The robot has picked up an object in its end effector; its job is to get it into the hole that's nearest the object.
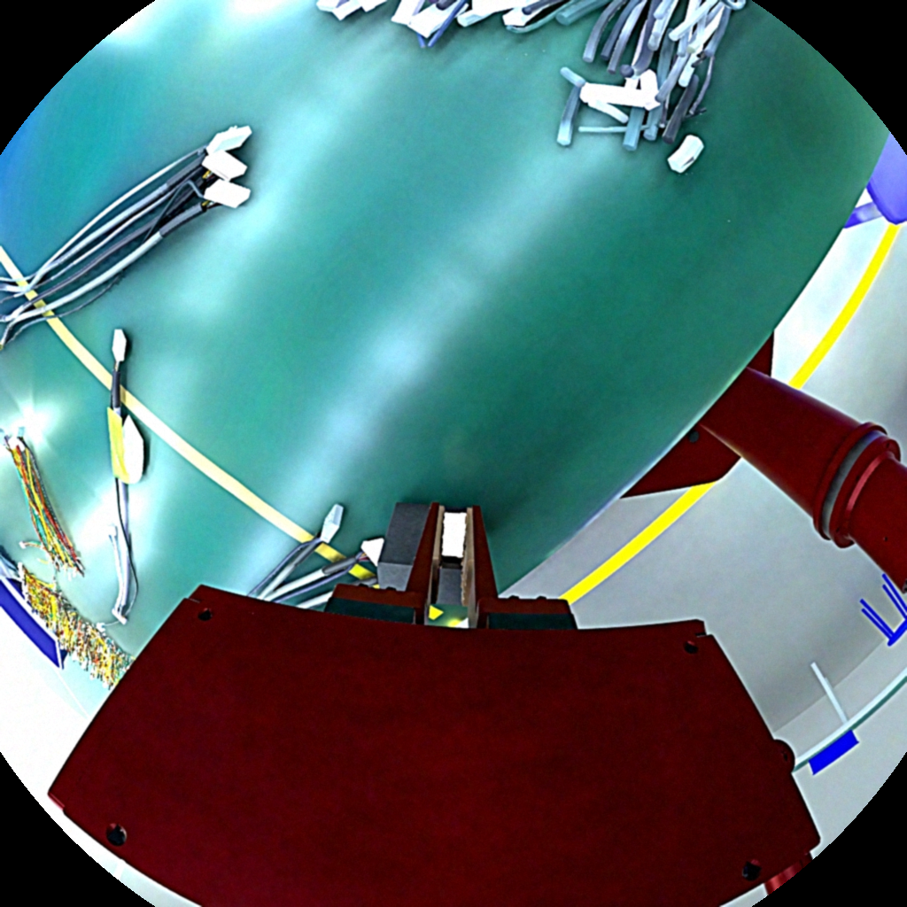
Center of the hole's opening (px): (456, 557)
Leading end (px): (452, 553)
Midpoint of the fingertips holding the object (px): (454, 527)
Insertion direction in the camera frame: [-0.06, 0.90, 0.43]
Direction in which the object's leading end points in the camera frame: [-0.07, 0.93, 0.36]
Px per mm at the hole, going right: 2.2
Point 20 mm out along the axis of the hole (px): (459, 522)
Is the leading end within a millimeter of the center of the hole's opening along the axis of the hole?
Yes
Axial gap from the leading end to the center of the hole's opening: 0.7 mm
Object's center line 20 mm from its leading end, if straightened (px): (454, 518)
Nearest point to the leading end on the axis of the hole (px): (456, 556)
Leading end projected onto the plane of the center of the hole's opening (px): (451, 554)
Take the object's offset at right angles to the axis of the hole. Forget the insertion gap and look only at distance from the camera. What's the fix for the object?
Move it toward the camera.
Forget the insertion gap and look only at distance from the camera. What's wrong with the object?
Too far from the camera.
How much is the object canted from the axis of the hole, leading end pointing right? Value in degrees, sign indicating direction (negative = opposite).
0
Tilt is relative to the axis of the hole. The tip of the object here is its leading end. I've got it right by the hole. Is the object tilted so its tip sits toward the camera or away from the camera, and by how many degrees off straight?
Tip toward the camera, 4°
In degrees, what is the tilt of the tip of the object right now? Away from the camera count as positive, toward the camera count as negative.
-4°
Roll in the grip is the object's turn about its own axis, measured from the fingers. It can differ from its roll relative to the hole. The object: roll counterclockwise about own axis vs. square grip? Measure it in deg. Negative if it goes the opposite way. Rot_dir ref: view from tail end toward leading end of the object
1
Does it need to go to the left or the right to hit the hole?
right
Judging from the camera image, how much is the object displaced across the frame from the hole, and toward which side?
2.1 mm toward the left
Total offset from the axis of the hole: 2.9 mm
